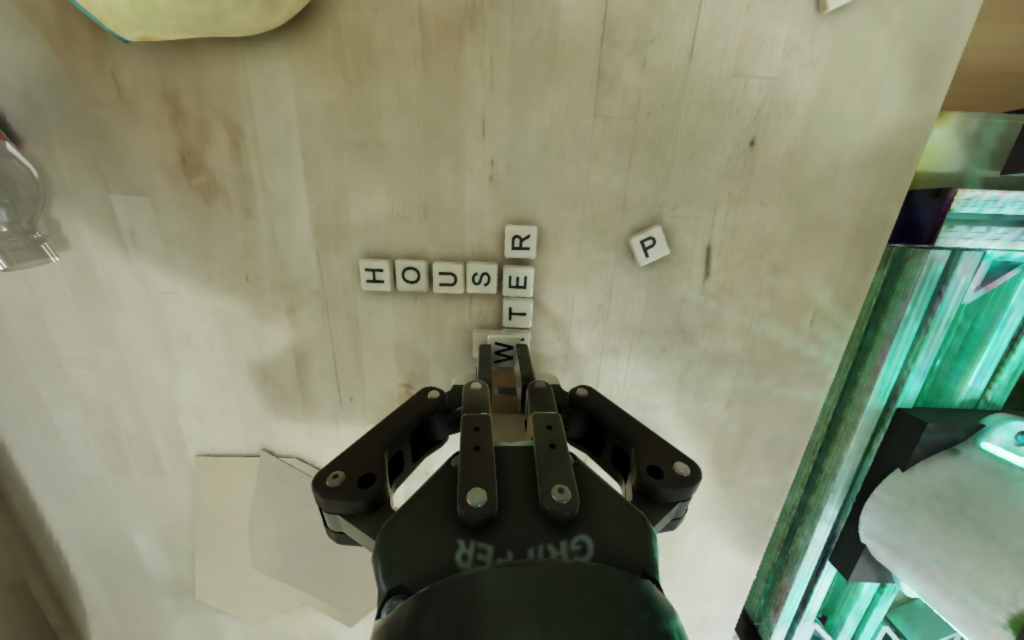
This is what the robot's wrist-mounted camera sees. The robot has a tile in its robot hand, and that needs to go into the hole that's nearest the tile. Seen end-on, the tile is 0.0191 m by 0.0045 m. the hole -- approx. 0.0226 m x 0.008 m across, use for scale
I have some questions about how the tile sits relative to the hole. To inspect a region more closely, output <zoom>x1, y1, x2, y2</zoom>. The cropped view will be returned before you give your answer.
<zoom>440, 310, 560, 430</zoom>
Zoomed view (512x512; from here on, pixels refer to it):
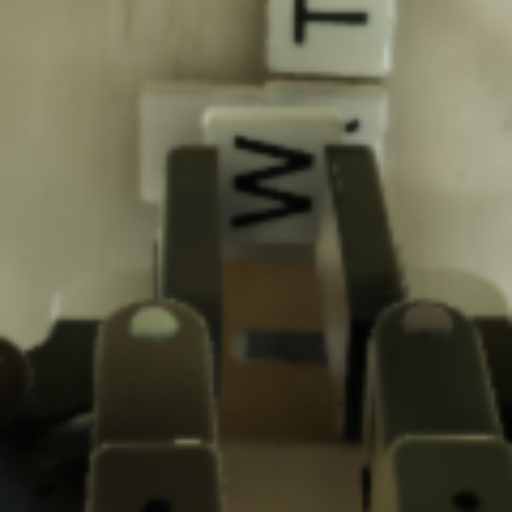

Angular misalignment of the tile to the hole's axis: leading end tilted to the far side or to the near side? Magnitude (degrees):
far side, 2°

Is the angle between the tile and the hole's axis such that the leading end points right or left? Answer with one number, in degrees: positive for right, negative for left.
0

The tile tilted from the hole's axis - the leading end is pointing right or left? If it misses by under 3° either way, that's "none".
none

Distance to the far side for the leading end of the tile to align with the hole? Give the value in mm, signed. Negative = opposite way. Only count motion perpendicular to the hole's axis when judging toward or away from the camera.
-0.3

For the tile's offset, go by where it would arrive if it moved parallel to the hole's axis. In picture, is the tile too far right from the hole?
No

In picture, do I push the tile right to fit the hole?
Yes

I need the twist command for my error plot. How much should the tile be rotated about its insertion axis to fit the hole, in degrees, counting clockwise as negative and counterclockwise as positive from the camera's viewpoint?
-5°

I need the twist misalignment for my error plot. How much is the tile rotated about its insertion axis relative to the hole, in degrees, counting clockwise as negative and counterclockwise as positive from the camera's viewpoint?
5°

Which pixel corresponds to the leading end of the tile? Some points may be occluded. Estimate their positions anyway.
[270, 237]

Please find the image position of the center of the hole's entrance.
[321, 347]

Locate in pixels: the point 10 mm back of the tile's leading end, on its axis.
[272, 173]

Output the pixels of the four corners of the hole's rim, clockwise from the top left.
[245, 330], [398, 337], [401, 365], [242, 358]

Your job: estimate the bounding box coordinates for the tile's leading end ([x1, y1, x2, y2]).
[202, 229, 339, 245]

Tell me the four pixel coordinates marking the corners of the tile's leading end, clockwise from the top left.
[202, 230], [336, 229], [339, 245], [202, 245]

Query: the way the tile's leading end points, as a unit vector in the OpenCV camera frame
[-0.04, 0.94, 0.34]

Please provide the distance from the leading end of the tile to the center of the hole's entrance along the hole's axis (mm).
17.0 mm

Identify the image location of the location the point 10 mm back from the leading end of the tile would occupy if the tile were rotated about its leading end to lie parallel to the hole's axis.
[272, 172]

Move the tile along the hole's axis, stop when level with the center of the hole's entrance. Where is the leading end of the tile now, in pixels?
[266, 344]

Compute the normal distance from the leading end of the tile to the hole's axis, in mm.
8.0 mm
